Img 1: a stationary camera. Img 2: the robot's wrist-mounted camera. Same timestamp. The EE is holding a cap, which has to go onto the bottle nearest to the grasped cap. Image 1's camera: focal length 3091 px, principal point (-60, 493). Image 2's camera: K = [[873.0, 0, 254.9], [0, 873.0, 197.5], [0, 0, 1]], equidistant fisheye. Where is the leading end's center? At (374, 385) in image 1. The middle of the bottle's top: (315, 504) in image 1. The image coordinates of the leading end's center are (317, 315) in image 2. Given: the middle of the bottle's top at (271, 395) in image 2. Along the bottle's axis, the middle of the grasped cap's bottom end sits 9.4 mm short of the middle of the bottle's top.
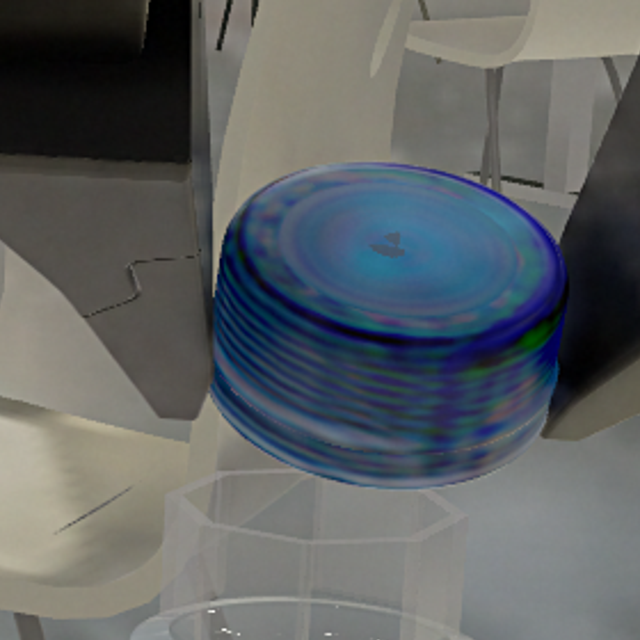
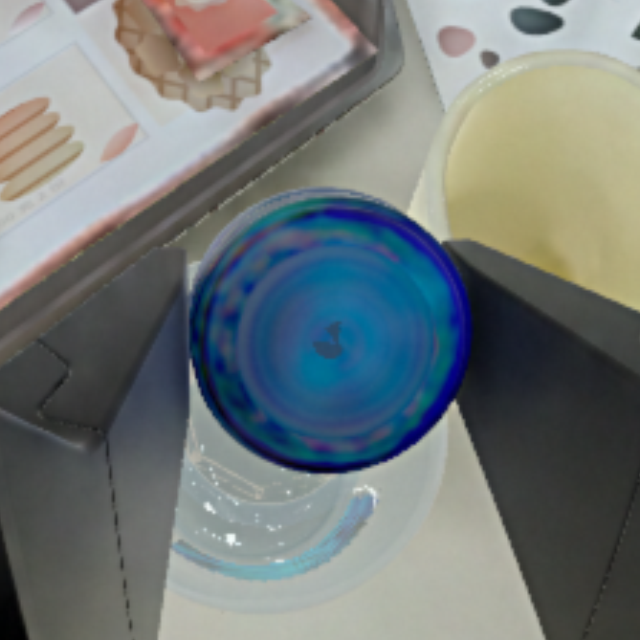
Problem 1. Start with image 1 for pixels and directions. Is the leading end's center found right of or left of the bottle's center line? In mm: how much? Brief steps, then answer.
Leading end at (374, 385), bottle at (315, 504)
Gap along the axis ≈ 9.4 mm
Pushed straight on, it lands at (367, 482)
Its miss has a component of 50.8 px right
Scale that way ≈ 10.8 px/mm
Offset = 50.8 / 10.8 = 4.7 mm
=> right, 4.7 mm

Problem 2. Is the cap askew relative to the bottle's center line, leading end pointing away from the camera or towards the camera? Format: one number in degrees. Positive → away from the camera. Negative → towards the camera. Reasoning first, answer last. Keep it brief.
If it were straight, the cap would be seen about 77° from end-on
It's seen about 54° from end-on
Its tail end leans 77 - 54 = 23° towards the camera, so its leading end points away from the camera
=> 23

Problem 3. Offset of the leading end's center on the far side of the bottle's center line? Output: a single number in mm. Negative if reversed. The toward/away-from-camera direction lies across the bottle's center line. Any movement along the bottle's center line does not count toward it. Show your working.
Leading end at (374, 385), bottle at (315, 504)
Gap along the axis ≈ 9.4 mm
Pushed straight on, it lands at (367, 482)
Its miss has a component of 25.5 px away from the camera
Scale that way ≈ 2.72 px/mm
Offset = 25.5 / 2.72 = 9.4 mm
=> 9.4

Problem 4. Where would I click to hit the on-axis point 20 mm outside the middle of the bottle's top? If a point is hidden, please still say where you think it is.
(329, 290)

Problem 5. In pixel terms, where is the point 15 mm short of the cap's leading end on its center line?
(396, 253)

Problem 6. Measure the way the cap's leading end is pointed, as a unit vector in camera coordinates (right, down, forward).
[-0.05, 0.78, 0.62]

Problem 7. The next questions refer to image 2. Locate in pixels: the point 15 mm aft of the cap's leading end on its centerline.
(336, 342)

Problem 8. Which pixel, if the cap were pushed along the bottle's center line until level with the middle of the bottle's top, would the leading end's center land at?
(311, 330)

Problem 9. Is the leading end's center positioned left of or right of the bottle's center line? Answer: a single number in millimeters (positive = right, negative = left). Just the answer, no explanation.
5.5

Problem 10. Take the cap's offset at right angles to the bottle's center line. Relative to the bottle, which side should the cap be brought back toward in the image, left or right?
Left
